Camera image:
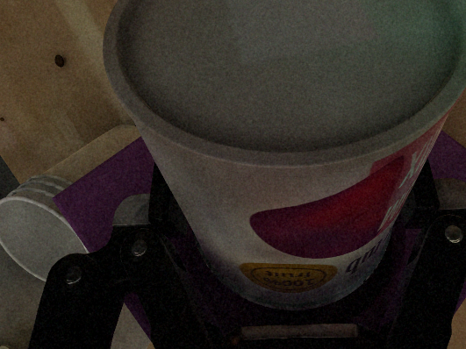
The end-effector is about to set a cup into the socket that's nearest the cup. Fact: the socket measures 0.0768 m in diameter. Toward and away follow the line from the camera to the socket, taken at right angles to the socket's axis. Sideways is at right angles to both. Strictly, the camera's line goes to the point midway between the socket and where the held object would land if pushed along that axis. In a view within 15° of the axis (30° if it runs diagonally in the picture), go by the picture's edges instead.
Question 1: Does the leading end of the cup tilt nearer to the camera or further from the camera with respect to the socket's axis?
nearer
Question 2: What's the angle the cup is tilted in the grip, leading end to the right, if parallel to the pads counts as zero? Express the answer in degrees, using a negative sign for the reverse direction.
-2
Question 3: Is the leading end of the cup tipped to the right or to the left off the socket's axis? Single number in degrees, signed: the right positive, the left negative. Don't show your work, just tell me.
8
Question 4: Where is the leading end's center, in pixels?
(289, 202)
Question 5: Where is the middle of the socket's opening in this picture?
(314, 218)
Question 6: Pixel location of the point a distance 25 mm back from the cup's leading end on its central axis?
(288, 169)
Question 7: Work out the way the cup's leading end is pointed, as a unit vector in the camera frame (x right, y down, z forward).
[0.07, 0.64, 0.76]
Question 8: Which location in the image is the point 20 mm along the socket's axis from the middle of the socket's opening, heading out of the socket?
(322, 201)
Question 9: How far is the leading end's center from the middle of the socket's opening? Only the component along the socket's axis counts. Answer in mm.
16.9 mm
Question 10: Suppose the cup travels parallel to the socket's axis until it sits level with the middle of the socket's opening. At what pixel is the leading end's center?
(285, 216)
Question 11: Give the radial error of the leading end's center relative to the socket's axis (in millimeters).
12.2 mm
